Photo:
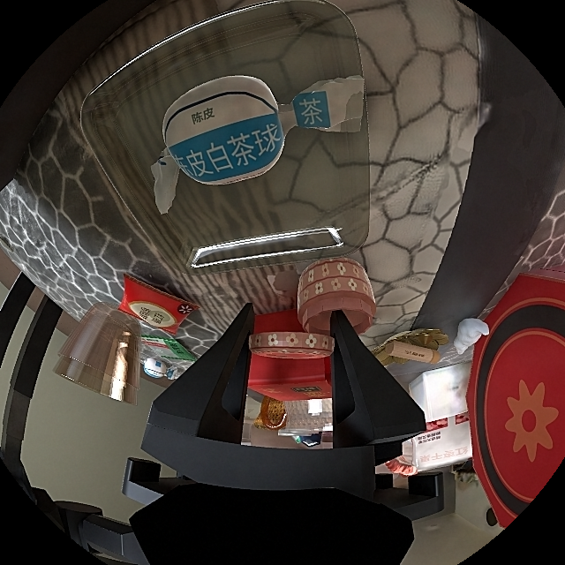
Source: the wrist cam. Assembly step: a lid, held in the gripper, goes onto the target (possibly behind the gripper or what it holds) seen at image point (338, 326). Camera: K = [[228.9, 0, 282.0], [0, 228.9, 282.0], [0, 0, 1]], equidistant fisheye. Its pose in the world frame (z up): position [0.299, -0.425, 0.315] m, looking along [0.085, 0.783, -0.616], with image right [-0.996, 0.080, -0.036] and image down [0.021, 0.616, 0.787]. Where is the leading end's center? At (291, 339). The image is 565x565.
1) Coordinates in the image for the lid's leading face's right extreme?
(334, 339)

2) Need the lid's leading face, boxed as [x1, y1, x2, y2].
[249, 331, 334, 345]

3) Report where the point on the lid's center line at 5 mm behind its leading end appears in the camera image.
(291, 348)

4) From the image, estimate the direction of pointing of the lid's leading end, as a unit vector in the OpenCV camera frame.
[0.04, -0.92, 0.39]

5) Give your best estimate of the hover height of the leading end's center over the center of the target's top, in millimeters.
7.2

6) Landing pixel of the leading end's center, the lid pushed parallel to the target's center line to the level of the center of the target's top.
(291, 327)

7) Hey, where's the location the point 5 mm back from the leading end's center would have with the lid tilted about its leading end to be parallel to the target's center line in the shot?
(291, 348)

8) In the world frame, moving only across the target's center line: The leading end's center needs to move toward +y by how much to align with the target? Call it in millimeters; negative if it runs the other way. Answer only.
-0.2

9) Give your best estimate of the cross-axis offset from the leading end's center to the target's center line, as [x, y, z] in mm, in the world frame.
[-25.8, -0.2, 0.0]

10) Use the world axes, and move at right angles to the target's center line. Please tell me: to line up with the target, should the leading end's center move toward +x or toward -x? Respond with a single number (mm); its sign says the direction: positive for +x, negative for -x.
-25.8

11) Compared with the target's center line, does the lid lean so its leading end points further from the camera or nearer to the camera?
Nearer

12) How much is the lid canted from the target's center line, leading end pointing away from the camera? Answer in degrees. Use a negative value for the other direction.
-14.8

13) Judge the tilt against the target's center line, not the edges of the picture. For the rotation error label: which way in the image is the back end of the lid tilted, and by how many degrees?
Left, 2.6°

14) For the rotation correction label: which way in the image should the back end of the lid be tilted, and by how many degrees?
Right, 2.6°

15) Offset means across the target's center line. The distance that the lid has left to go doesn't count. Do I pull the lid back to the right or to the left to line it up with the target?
right

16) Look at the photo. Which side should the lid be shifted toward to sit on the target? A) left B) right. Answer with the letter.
B

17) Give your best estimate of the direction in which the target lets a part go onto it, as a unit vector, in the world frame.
[0.00, 0.00, -1.00]

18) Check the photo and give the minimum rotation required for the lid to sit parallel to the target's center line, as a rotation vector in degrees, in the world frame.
[15, -2, 0]
